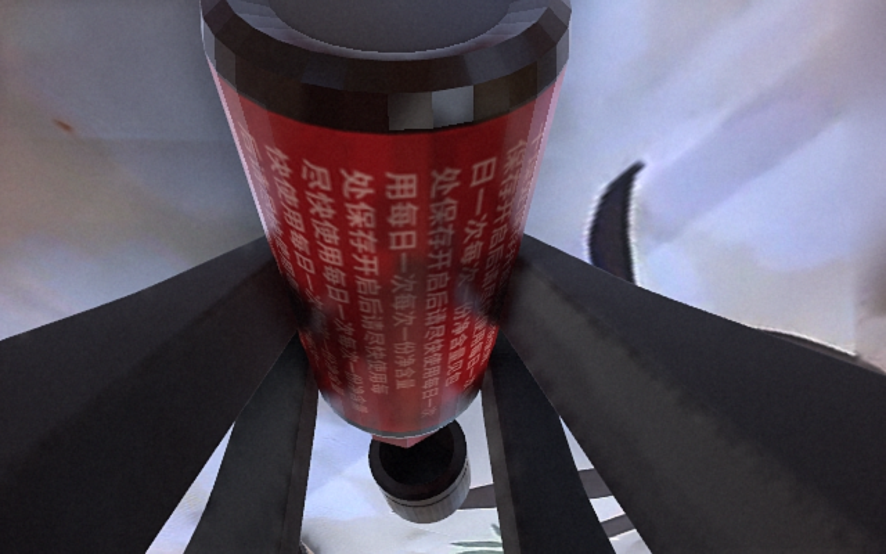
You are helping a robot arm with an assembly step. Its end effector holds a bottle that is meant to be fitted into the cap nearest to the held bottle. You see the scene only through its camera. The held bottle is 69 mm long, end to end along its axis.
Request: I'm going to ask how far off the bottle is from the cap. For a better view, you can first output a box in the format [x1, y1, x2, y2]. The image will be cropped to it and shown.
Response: [170, 94, 630, 554]
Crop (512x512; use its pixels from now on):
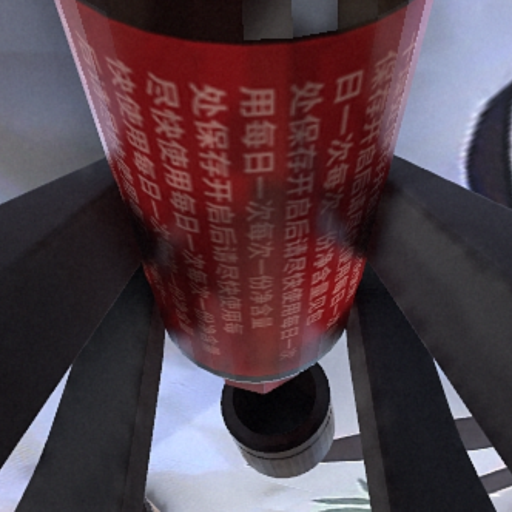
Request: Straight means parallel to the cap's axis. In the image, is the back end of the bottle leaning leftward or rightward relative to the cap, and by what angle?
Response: Rightward, 7°
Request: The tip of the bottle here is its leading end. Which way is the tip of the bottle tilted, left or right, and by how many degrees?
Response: Left, 7 degrees
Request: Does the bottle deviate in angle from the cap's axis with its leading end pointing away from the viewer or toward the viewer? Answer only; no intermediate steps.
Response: Away
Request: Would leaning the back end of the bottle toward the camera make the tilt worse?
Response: Yes
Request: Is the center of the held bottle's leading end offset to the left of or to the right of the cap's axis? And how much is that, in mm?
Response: 0.1 mm right
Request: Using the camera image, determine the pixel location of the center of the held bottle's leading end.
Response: [258, 344]
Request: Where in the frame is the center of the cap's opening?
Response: [274, 393]
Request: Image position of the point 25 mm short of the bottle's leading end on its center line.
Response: [256, 258]
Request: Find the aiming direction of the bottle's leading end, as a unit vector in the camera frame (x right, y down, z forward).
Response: [-0.05, 0.60, 0.80]
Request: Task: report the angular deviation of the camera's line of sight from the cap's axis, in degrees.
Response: 26
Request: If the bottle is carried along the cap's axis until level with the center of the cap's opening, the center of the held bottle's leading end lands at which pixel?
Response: [275, 394]
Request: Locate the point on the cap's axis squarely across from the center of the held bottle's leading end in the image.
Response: [257, 342]
